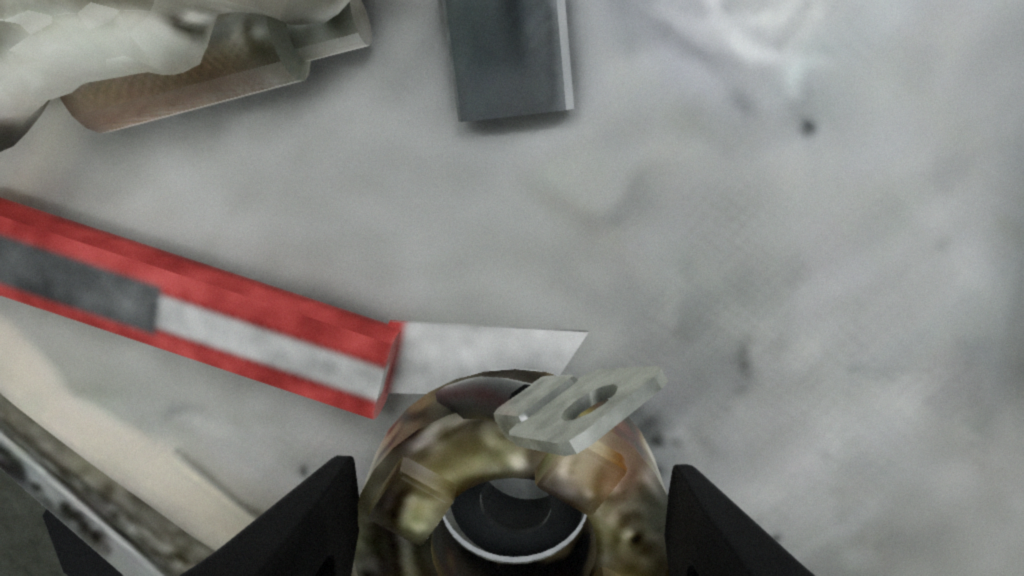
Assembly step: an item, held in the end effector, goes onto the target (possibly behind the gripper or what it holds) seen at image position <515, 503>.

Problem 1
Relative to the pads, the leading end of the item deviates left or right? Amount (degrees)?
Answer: 1 degree left
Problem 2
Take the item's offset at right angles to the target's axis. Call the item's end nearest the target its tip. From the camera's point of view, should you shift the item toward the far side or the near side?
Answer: The far side
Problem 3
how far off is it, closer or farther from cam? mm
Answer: closer, 4.1 mm
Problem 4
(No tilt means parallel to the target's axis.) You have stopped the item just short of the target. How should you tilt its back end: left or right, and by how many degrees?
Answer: Left, 7°
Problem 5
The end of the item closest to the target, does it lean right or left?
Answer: It leans left.
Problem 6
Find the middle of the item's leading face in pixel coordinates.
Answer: (514, 495)
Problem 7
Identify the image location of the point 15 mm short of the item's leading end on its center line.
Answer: (513, 549)
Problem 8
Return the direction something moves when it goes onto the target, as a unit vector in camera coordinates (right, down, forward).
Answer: [0.13, -0.29, 0.95]
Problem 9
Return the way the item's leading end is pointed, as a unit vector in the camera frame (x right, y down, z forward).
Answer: [0.01, -0.31, 0.95]
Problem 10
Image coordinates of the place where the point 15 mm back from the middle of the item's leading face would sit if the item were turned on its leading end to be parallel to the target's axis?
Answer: (502, 547)
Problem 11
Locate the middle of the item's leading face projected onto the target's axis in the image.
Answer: (512, 514)
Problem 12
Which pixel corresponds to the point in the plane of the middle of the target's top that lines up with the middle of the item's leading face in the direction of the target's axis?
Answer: (516, 485)
